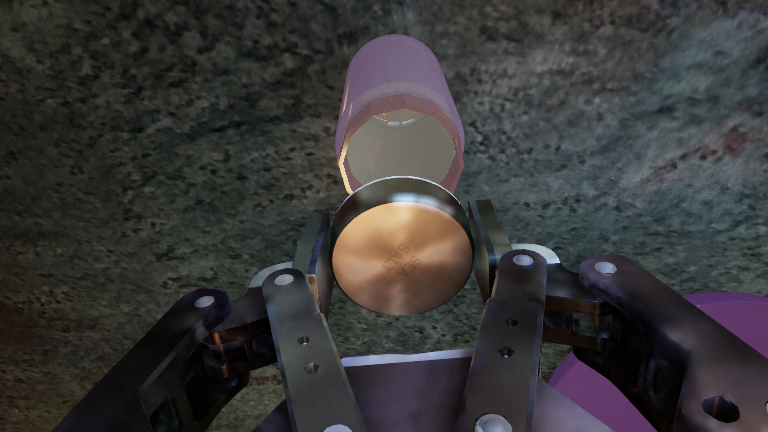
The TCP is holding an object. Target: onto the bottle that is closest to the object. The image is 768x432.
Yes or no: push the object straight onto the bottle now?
No. Shift the object 0.22 cm right and 2.37 cm towards the camera. Then guide it straight on.
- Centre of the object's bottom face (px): (400, 236)
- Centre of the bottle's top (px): (401, 164)
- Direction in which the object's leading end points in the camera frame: [-0.03, -0.52, 0.85]
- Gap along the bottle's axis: 0.37 cm
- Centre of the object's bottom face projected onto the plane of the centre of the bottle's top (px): (399, 230)
